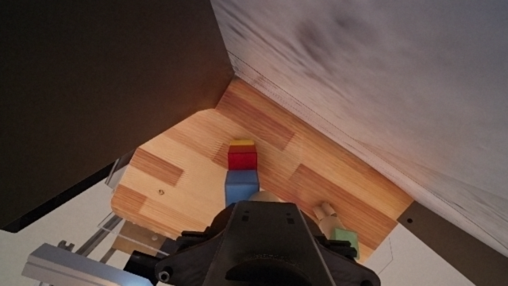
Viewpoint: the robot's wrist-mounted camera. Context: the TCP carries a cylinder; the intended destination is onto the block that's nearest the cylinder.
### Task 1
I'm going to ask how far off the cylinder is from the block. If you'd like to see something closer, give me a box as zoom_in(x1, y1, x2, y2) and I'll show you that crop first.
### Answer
zoom_in(190, 140, 320, 270)
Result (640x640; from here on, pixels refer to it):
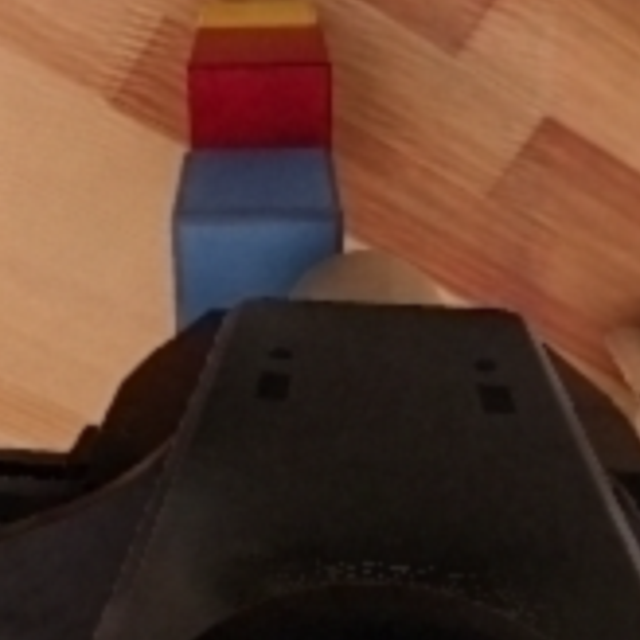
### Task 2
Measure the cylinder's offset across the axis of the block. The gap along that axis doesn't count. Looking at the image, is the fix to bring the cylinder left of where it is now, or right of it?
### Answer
The fix is to bring it left.
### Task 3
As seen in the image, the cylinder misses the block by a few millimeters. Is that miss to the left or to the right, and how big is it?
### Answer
To the right, 18 mm
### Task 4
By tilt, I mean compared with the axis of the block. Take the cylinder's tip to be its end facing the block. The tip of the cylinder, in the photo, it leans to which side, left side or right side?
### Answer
right
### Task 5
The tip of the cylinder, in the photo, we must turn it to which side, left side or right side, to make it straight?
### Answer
left
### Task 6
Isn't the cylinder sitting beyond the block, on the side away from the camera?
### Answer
Yes
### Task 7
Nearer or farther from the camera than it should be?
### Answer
farther
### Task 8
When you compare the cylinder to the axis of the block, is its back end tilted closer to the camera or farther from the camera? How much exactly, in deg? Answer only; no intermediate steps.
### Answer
Closer, 12°
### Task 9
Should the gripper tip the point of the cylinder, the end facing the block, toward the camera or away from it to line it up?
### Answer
Toward the camera
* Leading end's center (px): (365, 329)
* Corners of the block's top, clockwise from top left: (169, 217), (344, 211), (343, 356), (176, 363)
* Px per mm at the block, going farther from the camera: 5.0
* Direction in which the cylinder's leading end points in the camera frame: [0.05, -0.07, 1.00]
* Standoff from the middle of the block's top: 4 mm
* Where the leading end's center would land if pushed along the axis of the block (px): (362, 316)
